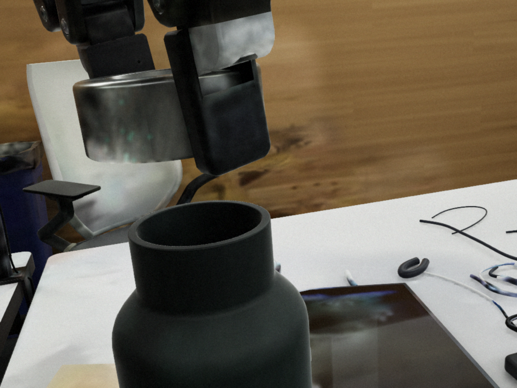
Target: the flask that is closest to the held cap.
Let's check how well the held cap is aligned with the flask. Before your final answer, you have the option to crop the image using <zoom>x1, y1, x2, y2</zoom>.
<zoom>0, 30, 280, 310</zoom>
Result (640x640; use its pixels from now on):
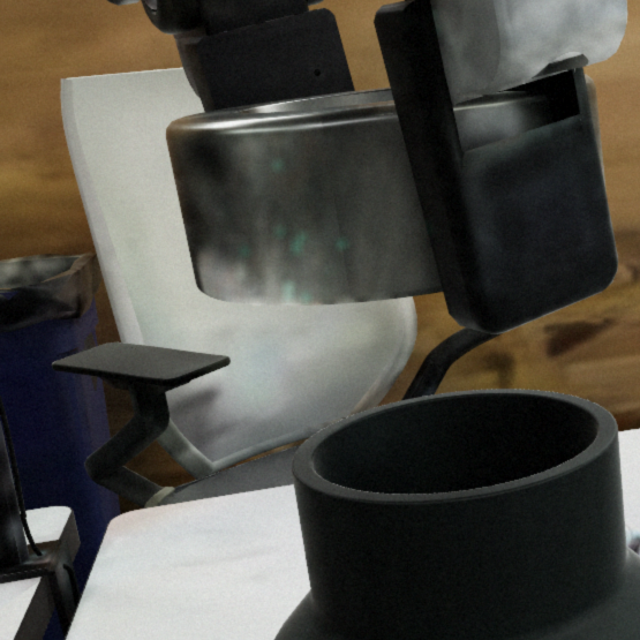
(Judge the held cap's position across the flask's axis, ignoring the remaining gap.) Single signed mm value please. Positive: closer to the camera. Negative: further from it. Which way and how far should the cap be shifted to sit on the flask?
-3.6
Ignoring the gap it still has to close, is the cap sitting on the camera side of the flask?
Yes
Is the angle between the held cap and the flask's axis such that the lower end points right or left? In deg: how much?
right, 2°
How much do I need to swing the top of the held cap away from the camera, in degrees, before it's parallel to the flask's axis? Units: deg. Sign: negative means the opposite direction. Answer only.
0
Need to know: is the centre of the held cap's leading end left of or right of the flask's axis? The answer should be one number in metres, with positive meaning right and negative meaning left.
-0.0037
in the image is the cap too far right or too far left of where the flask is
too far left
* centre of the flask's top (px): [456, 437]
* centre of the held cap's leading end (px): [408, 255]
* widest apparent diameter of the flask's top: 330 px
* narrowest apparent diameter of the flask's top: 108 px
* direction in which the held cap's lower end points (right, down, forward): [0.10, 0.95, 0.29]
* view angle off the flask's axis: 71°
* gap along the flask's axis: 0.0287 m
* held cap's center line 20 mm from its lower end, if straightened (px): [389, 108]
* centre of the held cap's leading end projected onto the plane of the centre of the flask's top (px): [432, 448]
